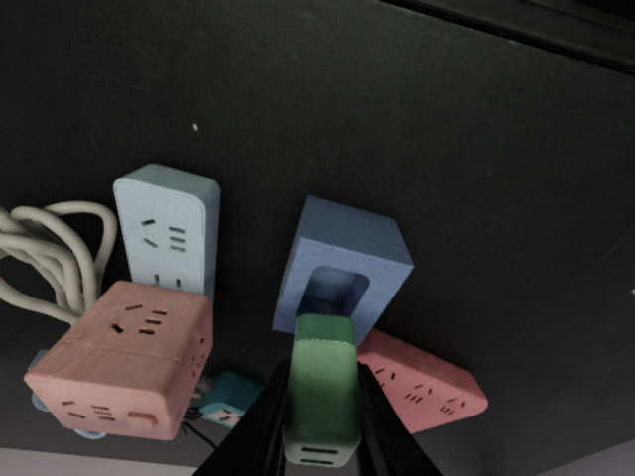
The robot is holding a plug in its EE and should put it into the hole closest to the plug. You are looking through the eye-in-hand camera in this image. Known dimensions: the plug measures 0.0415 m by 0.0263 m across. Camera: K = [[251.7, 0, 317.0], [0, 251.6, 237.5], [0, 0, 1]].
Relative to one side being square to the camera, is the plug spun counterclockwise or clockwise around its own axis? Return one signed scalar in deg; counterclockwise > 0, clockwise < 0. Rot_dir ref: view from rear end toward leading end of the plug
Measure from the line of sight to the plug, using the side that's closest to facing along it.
-3
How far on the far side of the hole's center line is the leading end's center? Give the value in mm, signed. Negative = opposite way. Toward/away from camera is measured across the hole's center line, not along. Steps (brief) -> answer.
Leading end at (324, 309), hole at (330, 299)
Gap along the axis ≈ 2.8 mm
Pushed straight in, it lands at (324, 305)
Its miss has a component of 5.9 px away from the camera
Scale that way ≈ 1.23 px/mm
Offset = 5.9 / 1.23 = 4.8 mm
So: 4.8
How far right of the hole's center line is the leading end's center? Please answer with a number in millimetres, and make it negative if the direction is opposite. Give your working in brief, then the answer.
Leading end at (324, 309), hole at (330, 299)
Gap along the axis ≈ 2.8 mm
Pushed straight in, it lands at (324, 305)
Its miss has a component of 5.8 px left
Scale that way ≈ 1.84 px/mm
Offset = 5.8 / 1.84 = 3.2 mm
So: -3.2
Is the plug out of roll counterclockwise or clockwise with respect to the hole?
counterclockwise
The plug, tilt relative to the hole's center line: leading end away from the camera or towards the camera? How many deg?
4° towards
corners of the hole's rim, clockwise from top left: (314, 262), (374, 277), (343, 330), (293, 319)
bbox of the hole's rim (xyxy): [293, 262, 374, 330]
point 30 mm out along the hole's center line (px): (331, 352)
